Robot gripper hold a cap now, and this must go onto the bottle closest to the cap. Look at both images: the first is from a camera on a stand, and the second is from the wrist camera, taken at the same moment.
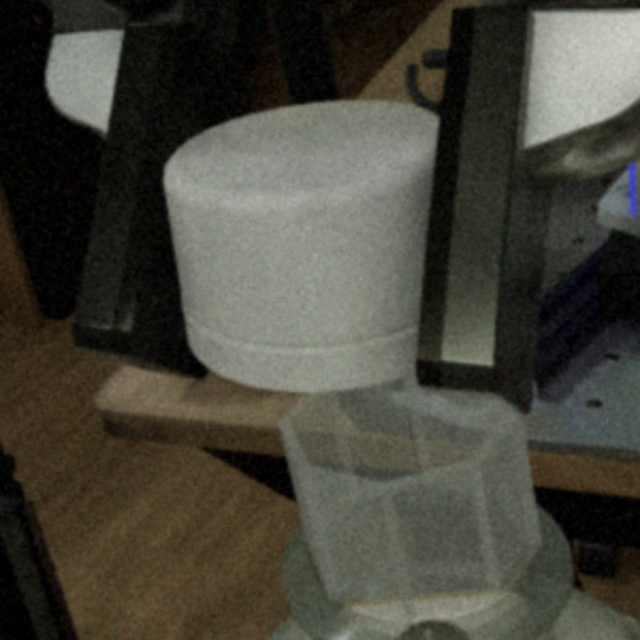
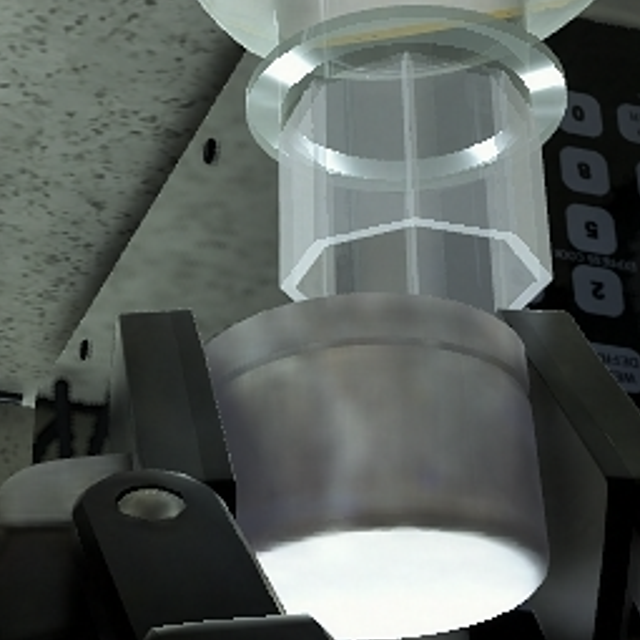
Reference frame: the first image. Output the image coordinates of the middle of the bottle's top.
(394, 416)

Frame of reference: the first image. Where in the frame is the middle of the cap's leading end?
(329, 323)

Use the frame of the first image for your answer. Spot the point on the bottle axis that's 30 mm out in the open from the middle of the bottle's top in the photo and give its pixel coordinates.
(348, 170)

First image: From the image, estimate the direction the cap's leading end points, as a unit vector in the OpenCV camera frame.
[0.20, 0.89, 0.41]

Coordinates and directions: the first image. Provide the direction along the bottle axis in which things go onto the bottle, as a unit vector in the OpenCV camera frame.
[0.25, 0.89, 0.39]

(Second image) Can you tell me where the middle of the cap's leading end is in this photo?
(355, 366)

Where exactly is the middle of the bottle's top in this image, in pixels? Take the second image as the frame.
(414, 284)

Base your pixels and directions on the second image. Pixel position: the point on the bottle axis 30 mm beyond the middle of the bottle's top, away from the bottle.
(429, 579)

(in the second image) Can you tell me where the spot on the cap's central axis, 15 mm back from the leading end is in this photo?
(369, 517)

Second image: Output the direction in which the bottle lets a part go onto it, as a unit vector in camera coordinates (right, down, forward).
[0.03, -0.87, 0.49]

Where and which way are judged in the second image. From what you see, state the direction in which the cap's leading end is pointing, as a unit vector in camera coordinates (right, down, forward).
[-0.02, -0.87, 0.50]

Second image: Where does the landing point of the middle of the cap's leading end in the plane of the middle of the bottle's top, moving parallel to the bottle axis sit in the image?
(352, 269)

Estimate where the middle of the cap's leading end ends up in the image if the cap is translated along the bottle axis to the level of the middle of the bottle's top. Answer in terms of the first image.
(345, 400)

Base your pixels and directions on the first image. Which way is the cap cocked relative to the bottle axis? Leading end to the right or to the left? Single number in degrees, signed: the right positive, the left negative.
-3

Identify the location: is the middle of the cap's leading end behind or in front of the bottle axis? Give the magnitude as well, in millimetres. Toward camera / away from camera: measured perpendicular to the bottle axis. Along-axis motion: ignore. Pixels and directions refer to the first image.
4.8 mm behind

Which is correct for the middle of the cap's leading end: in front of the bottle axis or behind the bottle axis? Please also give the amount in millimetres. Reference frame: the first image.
4.8 mm behind

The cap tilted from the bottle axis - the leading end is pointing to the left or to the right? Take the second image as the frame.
left

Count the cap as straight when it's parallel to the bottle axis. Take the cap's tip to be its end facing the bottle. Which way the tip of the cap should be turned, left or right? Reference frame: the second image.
It should be turned to the right.

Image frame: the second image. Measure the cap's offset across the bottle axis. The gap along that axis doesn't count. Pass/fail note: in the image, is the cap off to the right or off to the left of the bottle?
Off to the left

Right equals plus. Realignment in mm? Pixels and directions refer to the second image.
6.0 mm
